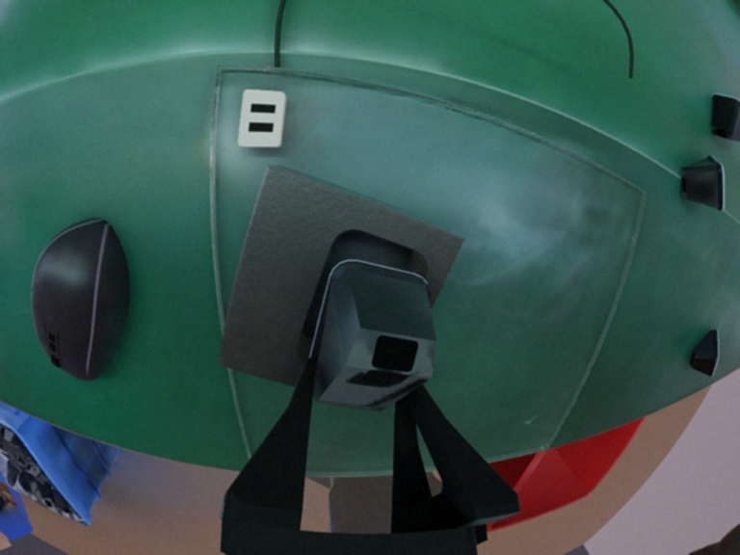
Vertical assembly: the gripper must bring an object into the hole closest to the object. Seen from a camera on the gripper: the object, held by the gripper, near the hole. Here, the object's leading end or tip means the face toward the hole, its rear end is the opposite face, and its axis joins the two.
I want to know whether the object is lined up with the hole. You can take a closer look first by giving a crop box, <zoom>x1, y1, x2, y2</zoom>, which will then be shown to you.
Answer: <zoom>210, 150, 520, 460</zoom>
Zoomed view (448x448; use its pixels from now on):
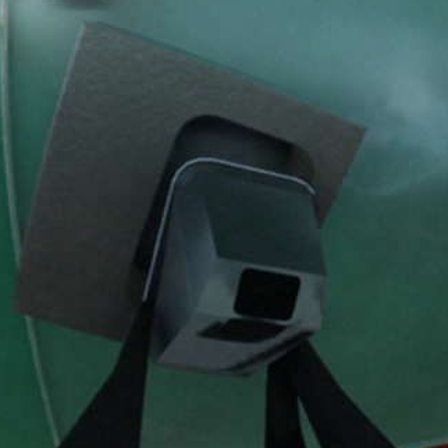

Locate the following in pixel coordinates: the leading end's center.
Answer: (222, 268)

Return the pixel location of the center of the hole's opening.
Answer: (216, 234)

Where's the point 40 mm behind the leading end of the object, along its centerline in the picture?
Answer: (239, 354)

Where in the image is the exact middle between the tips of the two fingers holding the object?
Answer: (213, 320)

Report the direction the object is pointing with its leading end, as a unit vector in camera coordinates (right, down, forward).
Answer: [-0.12, -0.37, 0.92]

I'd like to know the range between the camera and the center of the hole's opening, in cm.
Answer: 14.7 cm

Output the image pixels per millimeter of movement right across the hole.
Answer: 3.2

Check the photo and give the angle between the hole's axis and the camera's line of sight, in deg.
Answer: 27.2°

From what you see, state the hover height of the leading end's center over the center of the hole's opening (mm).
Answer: 3.8 mm

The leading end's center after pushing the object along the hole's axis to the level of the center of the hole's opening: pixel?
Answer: (220, 263)

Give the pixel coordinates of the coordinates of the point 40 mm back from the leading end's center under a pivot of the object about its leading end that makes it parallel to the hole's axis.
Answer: (242, 350)

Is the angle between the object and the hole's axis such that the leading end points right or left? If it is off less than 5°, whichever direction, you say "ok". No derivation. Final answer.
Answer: ok

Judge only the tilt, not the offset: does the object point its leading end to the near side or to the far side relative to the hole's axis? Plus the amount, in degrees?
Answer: Near side, 1.4°

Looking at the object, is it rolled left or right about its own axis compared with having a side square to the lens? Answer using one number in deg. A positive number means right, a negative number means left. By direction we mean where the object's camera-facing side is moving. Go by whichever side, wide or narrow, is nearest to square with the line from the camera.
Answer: 24.9

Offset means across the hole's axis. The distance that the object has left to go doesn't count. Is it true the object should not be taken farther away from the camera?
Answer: Yes

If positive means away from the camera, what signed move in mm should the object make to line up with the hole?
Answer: -10.5 mm

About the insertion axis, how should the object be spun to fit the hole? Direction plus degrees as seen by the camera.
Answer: CW 5.8°

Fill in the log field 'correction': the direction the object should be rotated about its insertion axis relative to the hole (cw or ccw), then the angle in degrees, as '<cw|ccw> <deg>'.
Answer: cw 5.8
